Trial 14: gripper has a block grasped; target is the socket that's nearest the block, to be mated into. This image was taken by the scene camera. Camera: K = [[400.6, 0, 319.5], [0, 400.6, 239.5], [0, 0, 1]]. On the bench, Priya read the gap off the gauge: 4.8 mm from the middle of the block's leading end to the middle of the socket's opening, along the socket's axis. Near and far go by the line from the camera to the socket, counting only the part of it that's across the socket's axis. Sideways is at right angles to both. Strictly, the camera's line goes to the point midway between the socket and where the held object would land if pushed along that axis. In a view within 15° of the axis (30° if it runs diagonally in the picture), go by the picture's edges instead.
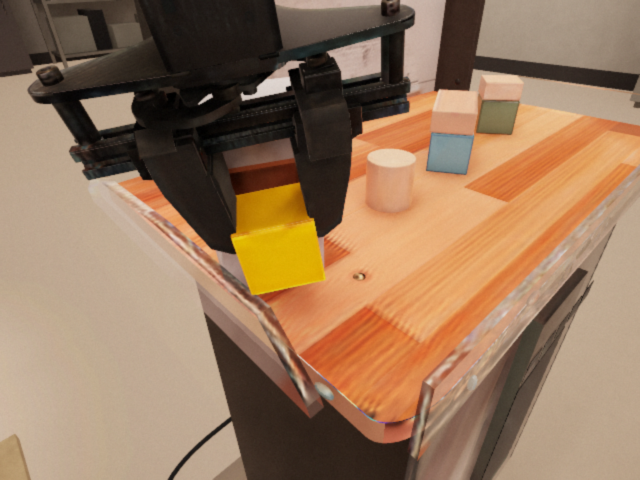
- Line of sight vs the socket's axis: 30.7°
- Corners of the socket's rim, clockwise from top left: (227, 173), (306, 160), (309, 229), (238, 245)
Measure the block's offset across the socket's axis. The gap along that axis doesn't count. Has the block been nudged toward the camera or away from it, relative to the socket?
Away from it
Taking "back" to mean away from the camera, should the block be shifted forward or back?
forward
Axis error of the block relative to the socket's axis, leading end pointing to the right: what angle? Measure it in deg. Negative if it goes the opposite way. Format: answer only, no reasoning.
13.4
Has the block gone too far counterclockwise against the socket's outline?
Yes
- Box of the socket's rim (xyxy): [227, 160, 309, 245]
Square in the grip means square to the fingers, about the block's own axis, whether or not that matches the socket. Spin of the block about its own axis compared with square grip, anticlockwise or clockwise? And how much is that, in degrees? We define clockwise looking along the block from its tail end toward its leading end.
0.1° clockwise
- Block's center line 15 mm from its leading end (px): (279, 238)
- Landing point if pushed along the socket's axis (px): (273, 212)
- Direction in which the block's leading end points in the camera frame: [-0.15, -0.60, 0.78]
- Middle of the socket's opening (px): (272, 203)
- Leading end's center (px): (276, 217)
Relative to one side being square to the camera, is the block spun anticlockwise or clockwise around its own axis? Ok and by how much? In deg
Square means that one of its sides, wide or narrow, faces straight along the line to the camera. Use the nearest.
6.5° anticlockwise
